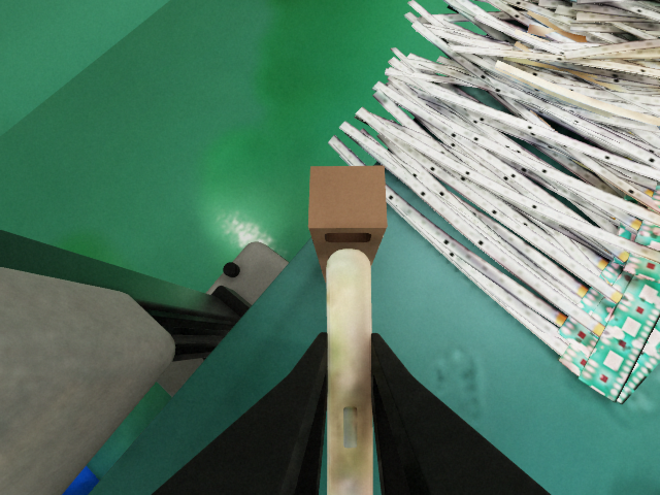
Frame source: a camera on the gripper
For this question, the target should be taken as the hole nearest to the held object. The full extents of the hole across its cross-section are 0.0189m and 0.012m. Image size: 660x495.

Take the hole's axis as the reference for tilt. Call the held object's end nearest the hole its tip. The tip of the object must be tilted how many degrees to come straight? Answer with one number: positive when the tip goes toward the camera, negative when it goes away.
-15°
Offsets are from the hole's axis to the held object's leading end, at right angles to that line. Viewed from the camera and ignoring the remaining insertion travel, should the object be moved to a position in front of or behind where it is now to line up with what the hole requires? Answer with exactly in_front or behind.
behind
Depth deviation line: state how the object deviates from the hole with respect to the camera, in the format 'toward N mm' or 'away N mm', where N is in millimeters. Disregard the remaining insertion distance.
toward 5.2 mm
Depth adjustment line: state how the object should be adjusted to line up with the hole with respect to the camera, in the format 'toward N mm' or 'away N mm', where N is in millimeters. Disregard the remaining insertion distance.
away 5.2 mm
